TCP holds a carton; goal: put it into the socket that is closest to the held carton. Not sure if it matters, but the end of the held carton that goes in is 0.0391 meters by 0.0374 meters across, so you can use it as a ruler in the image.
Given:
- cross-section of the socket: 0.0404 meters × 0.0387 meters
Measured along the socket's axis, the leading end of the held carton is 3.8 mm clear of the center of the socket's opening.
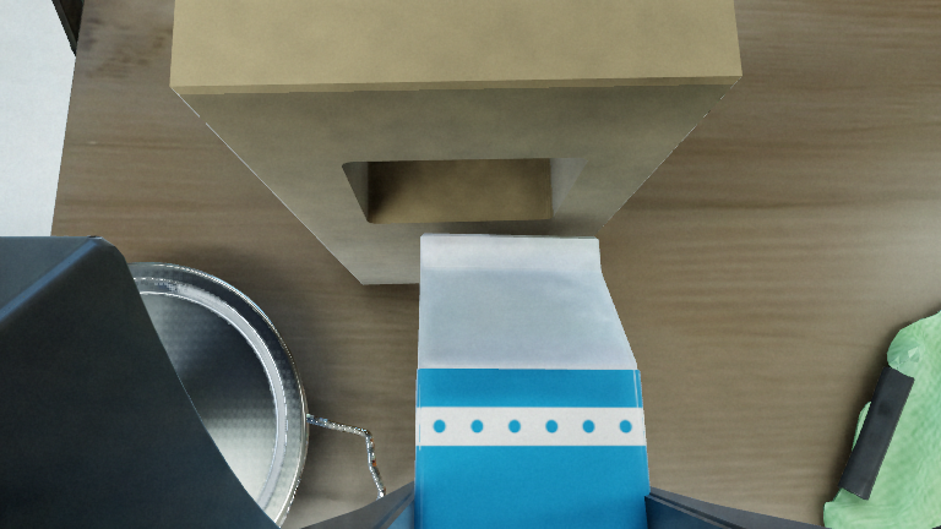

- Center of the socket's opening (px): (462, 195)
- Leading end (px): (509, 235)
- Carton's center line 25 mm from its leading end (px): (513, 352)
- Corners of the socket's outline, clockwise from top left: (334, 162), (590, 156), (553, 219), (369, 223)
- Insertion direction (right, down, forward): [-0.03, -0.98, 0.19]
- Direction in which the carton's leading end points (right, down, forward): [-0.01, -0.96, 0.26]
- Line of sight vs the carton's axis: 72°
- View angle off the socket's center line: 73°
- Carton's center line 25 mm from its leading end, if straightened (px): (514, 352)
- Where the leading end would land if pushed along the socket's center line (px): (509, 217)

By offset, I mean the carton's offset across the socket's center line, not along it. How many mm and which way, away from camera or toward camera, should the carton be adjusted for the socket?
17.2 mm toward the camera.

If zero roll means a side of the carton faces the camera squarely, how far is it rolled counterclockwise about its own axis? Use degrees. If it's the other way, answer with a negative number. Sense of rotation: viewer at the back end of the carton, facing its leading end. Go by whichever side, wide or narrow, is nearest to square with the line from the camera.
-8

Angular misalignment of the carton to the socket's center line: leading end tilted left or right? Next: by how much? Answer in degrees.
Right, 1°

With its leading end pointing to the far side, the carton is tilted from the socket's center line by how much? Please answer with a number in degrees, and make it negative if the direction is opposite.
+5

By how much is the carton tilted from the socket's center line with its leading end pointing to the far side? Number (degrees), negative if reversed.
+5

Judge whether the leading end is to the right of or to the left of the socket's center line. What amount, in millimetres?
Right, 9.2 mm

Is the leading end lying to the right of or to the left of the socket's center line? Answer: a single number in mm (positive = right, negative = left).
+9.2

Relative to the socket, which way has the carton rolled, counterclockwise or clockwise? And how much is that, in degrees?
Clockwise, 3°
